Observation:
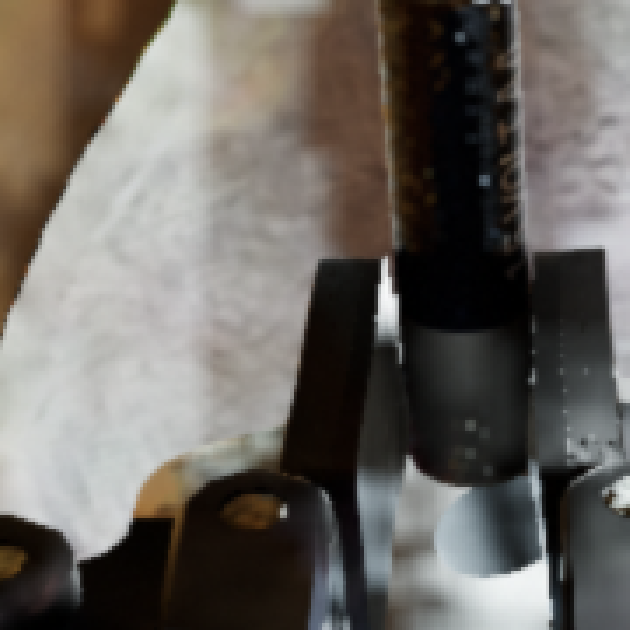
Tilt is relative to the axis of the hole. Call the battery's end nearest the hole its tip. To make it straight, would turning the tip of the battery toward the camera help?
No

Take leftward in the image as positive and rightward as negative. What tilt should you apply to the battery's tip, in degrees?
-15.1°
